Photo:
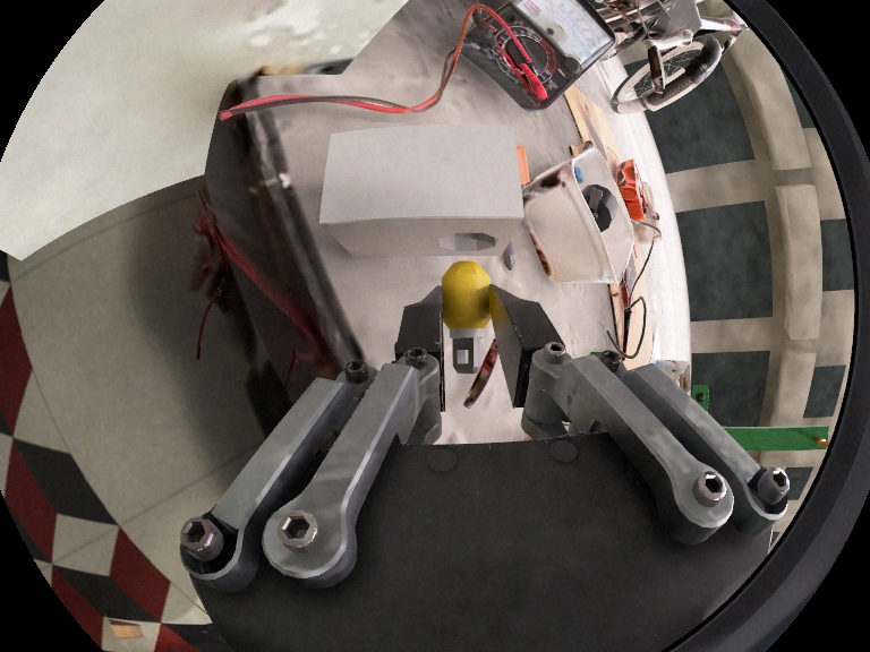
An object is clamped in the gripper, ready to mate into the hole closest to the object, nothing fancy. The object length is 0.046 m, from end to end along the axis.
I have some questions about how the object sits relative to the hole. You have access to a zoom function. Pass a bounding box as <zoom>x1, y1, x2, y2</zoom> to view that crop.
<zoom>350, 190, 590, 430</zoom>
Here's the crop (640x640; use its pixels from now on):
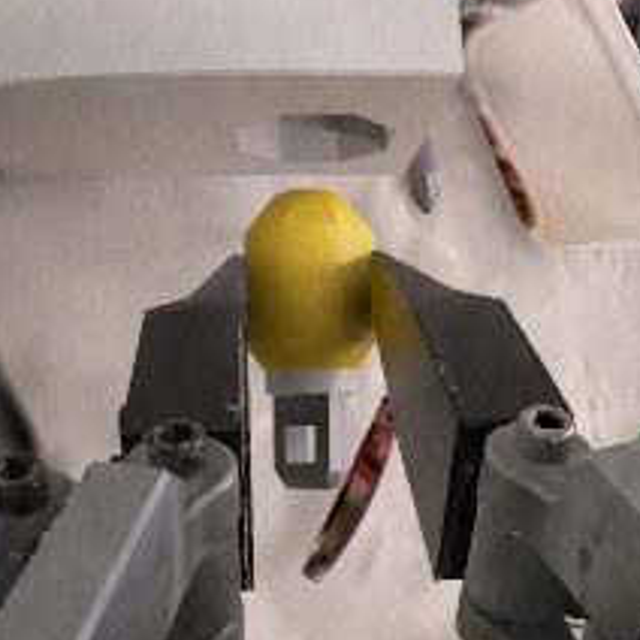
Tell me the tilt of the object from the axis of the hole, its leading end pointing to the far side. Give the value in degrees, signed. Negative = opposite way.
1
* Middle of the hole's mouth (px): (314, 140)
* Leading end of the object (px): (306, 196)
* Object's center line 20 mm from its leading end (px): (309, 319)
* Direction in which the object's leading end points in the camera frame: [-0.01, -1.00, 0.07]
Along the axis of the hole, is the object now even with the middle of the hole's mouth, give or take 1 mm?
No
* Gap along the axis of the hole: 10 mm
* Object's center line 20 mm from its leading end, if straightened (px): (309, 319)
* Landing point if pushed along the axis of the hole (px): (304, 137)
